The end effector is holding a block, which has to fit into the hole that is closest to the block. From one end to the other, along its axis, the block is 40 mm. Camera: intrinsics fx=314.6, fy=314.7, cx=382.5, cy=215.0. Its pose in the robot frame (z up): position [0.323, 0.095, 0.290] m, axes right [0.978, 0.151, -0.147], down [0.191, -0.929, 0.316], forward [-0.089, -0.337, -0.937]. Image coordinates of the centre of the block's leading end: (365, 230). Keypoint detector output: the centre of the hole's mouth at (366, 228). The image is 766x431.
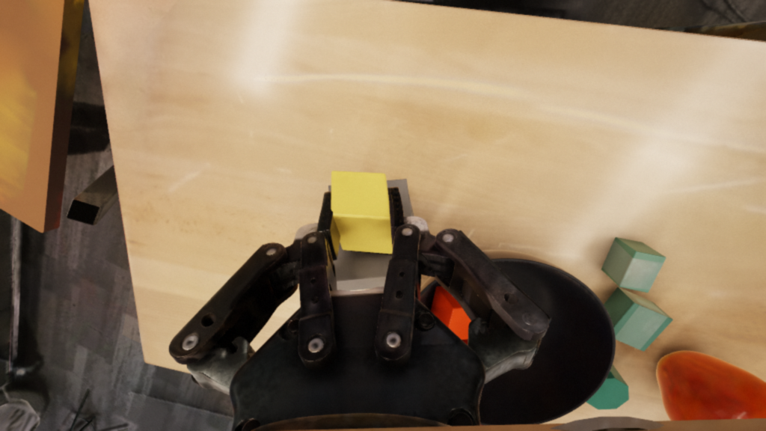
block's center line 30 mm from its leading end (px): (361, 203)
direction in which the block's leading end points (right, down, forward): [0.05, 0.57, 0.82]
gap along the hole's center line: 0.004 m
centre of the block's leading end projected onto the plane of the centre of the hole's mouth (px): (366, 232)
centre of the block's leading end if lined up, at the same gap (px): (365, 225)
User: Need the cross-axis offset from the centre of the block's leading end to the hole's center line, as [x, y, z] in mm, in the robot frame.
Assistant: [-0.9, 2.4, -2.3]
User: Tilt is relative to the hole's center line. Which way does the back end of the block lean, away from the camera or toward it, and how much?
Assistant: Away from the camera, 11 degrees.
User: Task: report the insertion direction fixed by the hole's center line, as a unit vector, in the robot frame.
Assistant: [0.00, -0.69, -0.73]
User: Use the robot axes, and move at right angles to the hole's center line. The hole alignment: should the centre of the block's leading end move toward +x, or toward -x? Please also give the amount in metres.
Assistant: -x, 0.001 m
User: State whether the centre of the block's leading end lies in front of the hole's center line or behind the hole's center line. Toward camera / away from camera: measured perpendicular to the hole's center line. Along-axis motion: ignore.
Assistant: in front
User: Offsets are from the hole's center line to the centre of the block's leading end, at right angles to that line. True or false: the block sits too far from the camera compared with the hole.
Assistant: False
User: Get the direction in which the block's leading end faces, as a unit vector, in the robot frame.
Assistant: [0.08, -0.80, -0.60]
